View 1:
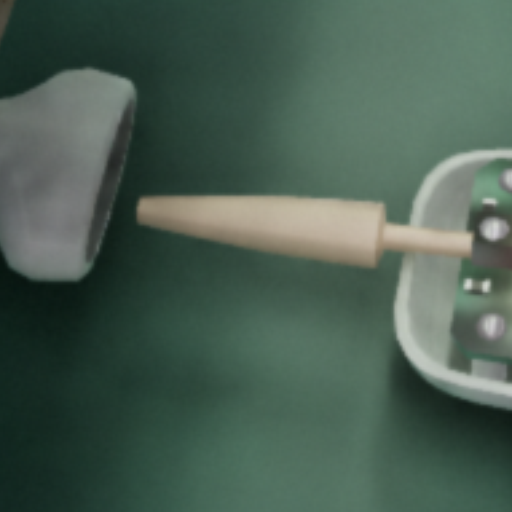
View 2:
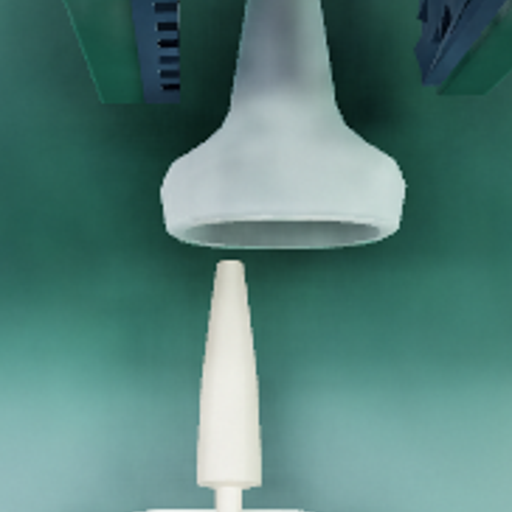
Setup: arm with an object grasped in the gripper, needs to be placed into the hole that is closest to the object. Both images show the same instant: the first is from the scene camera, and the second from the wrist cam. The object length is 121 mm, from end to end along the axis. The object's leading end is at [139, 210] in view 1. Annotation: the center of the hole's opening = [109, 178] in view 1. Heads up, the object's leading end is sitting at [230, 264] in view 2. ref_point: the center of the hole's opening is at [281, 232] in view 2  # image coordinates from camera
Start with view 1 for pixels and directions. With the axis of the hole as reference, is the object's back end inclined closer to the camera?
yes
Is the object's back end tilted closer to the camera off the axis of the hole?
yes
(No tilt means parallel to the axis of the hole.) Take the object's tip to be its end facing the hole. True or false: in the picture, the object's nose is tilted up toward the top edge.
False
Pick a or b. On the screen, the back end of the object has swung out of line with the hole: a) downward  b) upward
b
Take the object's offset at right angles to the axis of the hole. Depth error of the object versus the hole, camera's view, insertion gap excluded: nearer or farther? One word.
nearer
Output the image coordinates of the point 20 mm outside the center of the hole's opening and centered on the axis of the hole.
[300, 210]
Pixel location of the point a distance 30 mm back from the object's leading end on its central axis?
[433, 241]
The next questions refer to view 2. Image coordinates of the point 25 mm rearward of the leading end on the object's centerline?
[228, 488]
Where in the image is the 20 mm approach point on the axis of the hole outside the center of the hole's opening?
[280, 408]
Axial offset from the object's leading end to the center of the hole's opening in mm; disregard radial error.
4.4 mm
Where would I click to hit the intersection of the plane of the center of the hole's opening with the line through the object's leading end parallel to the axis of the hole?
[230, 225]
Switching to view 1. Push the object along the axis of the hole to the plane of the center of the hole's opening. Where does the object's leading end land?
[96, 203]
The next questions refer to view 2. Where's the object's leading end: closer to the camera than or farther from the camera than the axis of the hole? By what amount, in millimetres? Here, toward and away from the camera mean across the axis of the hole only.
closer, 2.8 mm
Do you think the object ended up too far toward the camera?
Yes
